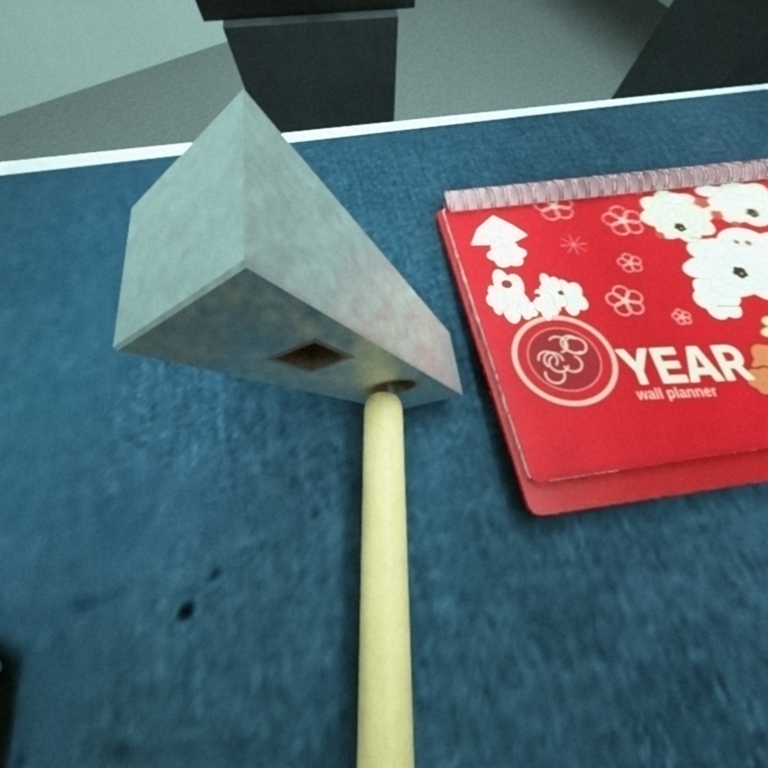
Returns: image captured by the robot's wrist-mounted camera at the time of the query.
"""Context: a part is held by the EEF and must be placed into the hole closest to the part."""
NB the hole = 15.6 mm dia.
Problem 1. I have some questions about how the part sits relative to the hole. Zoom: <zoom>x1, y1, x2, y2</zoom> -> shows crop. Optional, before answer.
<zoom>270, 320, 490, 540</zoom>
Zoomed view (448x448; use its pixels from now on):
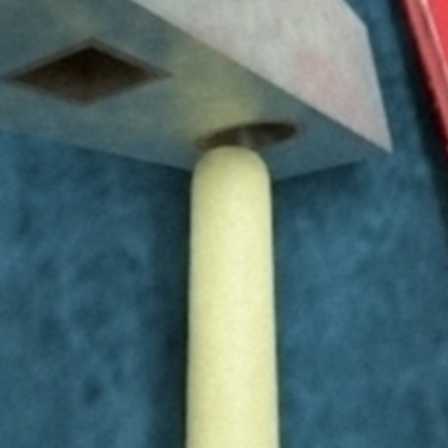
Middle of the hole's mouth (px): (250, 137)
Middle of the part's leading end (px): (230, 148)
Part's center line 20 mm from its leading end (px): (231, 266)
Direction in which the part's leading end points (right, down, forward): [-0.01, -0.96, 0.27]
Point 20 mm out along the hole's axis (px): (269, 260)
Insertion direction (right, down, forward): [-0.14, -0.95, 0.27]
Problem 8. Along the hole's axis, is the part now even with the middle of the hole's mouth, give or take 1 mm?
Yes
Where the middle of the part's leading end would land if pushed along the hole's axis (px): (230, 148)
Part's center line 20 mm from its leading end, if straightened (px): (247, 265)
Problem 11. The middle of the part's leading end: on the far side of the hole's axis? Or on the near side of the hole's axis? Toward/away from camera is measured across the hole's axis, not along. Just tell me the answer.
Far side
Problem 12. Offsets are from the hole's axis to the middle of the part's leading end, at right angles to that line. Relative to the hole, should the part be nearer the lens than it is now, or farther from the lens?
Nearer
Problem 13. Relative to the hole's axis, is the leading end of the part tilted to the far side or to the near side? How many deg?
0 degrees
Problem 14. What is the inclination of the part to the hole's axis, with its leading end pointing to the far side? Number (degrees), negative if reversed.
0
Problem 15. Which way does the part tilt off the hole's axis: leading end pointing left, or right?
Right
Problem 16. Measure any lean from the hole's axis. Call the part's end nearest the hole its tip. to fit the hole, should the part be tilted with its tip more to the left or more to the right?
left
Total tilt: 7 degrees
